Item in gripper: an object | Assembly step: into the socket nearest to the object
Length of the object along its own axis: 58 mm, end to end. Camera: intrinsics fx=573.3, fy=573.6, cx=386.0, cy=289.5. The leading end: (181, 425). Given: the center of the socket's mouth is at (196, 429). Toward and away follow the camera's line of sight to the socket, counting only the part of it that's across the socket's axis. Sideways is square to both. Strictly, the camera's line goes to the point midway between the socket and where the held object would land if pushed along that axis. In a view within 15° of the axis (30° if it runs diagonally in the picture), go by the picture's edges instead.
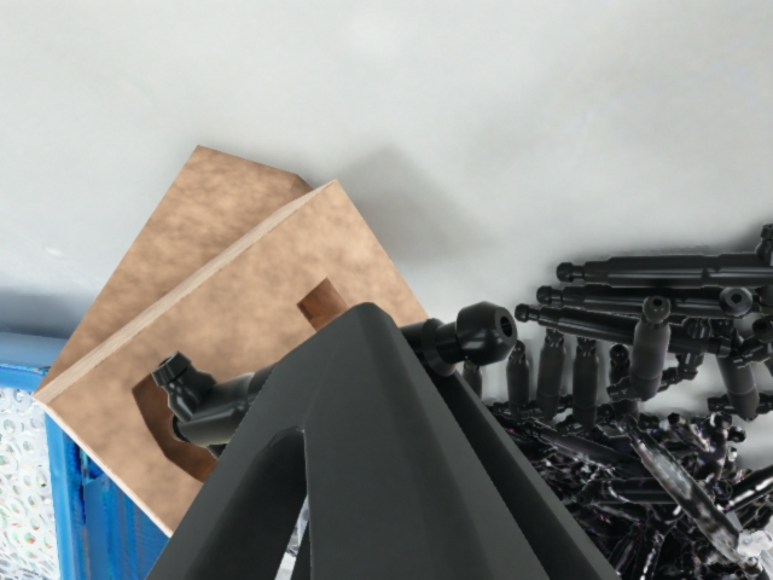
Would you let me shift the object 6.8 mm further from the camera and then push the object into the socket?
No. Tilt the object's tail end 16.1° toward the bottom of the picture and 8.1° nearer to the camera, pivoting on its leading end. Then make that move, and push it straight in.
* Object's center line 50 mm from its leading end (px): (437, 347)
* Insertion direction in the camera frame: [-0.58, 0.11, 0.81]
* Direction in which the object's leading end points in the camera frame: [-0.73, 0.30, 0.61]
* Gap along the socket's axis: 13.4 mm
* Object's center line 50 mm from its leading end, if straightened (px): (358, 477)
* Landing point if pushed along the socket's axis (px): (159, 419)
